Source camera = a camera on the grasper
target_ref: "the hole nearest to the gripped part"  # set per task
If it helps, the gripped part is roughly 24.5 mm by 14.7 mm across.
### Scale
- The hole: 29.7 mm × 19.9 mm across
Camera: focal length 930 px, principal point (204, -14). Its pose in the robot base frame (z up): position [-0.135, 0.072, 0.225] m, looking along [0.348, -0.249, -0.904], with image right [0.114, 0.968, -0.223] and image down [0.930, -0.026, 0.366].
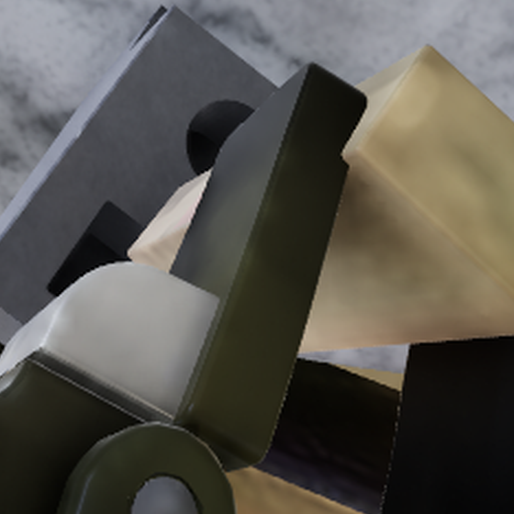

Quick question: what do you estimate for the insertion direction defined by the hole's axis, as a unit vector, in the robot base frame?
[0.60, -0.57, -0.55]

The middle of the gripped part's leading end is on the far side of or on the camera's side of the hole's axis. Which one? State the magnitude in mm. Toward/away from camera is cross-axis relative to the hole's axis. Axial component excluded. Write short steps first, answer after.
Leading end at (208, 270), hole at (140, 291)
Gap along the axis ≈ 27.1 mm
Pushed straight in, it lands at (154, 287)
Its miss has a component of 15.0 px away from the camera
Scale that way ≈ 5.15 px/mm
Offset = 15.0 / 5.15 = 2.9 mm
=> far side, 2.9 mm

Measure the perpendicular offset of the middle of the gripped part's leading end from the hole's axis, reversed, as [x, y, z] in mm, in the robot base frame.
[-0.5, -2.2, 1.8]

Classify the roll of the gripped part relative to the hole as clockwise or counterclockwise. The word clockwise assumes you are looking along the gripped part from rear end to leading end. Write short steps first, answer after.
Across its leading end, its midline runs from (152, 219) to (264, 322)
Matched to the hole, that would run from (148, 225) to (267, 316)
So it's rolled about 5° clockwise
=> clockwise

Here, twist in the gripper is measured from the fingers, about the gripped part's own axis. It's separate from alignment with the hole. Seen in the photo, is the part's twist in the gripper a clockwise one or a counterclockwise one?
It's a clockwise twist.

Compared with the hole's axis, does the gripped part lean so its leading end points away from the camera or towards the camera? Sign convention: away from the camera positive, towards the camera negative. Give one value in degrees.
+1
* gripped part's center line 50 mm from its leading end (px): (362, 221)
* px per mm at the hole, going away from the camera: 5.2
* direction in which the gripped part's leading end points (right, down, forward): [-0.35, 0.37, 0.86]
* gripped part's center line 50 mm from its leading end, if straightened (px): (367, 221)
